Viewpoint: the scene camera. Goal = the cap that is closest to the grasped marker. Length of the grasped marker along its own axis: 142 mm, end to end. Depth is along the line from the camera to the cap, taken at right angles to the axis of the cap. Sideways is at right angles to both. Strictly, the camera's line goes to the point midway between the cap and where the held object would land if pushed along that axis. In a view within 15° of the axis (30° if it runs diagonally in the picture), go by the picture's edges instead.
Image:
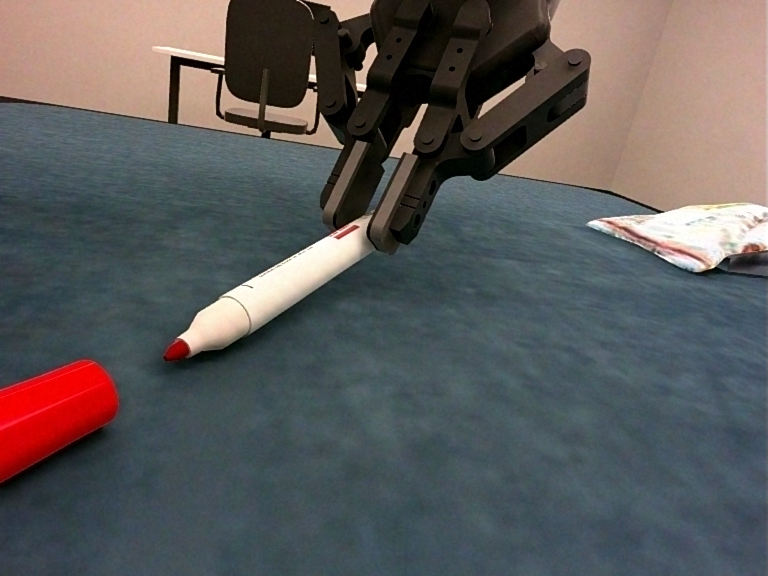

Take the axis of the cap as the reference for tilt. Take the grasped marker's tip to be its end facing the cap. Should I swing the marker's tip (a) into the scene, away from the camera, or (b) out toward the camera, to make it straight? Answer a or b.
b

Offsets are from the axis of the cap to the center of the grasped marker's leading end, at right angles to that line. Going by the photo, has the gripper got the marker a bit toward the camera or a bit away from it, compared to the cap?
A bit away from the camera, 5.4 mm.

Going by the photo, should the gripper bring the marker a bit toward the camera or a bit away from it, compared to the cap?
A bit toward the camera, 5.4 mm.

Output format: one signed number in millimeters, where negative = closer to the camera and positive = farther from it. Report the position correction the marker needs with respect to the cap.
-5.4

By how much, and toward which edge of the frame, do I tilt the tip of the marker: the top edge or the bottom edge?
7° toward the top edge

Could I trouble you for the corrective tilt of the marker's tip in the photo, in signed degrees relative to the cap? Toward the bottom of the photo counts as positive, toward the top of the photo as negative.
-7°
